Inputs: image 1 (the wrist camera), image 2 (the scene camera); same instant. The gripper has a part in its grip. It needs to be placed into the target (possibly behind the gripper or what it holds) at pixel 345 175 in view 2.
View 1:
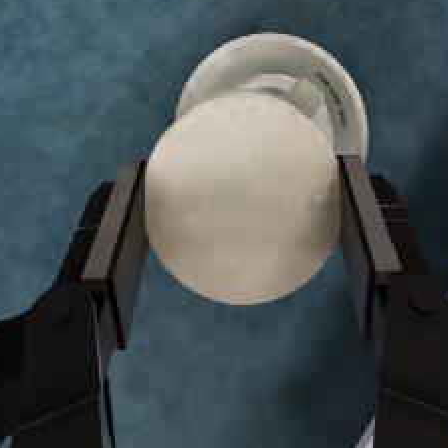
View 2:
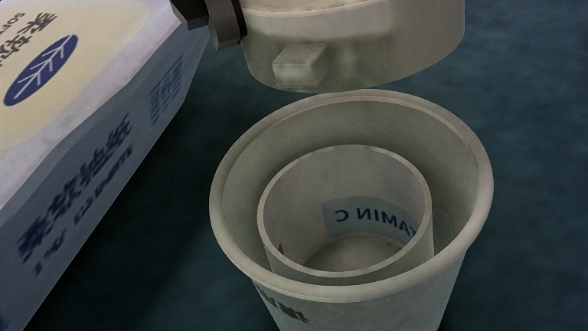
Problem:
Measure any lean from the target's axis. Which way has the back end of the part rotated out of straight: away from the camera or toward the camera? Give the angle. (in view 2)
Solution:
Away from the camera, 12°
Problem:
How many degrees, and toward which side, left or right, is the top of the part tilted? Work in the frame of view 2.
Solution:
2 degrees, left
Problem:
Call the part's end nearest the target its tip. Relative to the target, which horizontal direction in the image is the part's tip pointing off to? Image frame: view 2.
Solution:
Right
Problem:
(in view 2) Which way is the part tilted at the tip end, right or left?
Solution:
Right
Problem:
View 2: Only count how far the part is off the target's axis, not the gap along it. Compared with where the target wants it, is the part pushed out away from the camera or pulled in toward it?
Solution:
Pushed out
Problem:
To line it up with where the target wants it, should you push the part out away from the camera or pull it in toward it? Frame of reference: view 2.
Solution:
Pull in
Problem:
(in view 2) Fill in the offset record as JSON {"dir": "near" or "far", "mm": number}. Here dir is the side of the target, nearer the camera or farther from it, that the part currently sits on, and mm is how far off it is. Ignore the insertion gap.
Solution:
{"dir": "far", "mm": 16.6}
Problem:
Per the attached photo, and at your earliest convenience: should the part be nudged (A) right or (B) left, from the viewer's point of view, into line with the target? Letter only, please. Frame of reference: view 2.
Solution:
B
